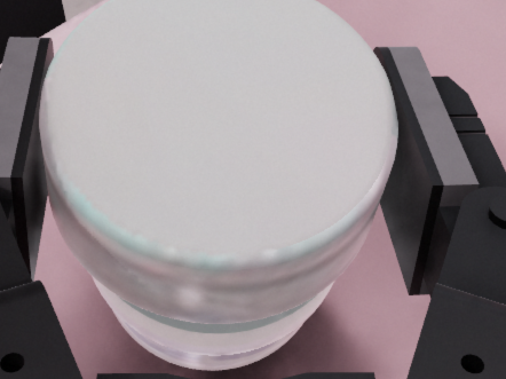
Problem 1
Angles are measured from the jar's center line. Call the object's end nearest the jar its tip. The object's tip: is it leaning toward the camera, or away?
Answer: toward
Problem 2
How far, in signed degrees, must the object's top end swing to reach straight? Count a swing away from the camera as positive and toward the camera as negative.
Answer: -11.0°
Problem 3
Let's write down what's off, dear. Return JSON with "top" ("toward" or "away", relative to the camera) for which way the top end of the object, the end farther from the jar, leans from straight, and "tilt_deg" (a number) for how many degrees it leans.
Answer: {"top": "away", "tilt_deg": 11.0}
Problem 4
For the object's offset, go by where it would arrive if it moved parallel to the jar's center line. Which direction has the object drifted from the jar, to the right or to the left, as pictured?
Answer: It has drifted to the left.
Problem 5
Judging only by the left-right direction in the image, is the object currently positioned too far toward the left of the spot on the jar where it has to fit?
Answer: Yes
